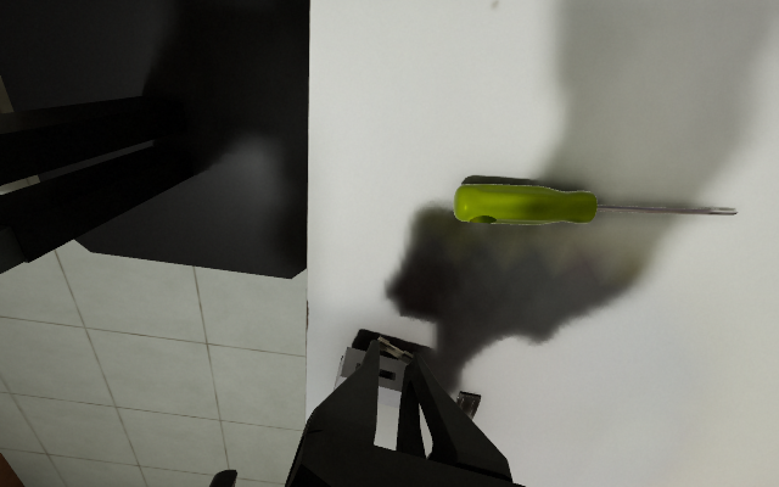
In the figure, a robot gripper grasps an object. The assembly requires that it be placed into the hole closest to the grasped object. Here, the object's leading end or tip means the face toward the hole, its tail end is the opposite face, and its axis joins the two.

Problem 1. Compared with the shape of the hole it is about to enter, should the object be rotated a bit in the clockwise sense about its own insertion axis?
No

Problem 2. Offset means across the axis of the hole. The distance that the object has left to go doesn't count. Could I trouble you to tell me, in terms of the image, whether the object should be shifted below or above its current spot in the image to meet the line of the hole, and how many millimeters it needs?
Above, 3 mm

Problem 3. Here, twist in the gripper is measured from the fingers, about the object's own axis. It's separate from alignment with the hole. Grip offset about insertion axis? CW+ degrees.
+13°

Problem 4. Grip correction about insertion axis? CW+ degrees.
-13°

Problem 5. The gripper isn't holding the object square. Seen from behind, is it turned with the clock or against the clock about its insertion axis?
It's turned with the clock.
